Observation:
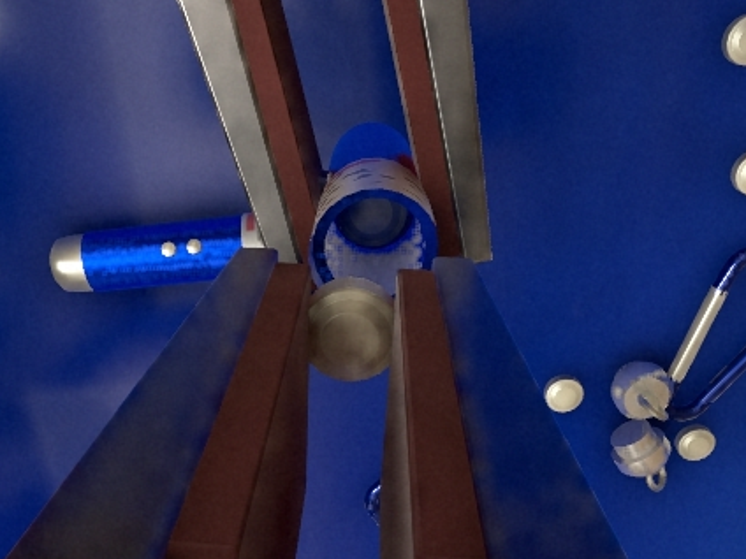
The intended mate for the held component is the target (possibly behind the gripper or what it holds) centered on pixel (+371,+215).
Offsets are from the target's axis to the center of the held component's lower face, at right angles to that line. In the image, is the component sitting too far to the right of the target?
No
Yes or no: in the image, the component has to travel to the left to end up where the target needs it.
No
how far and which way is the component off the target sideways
1.7 mm left
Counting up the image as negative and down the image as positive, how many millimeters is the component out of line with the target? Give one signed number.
+2.0 mm
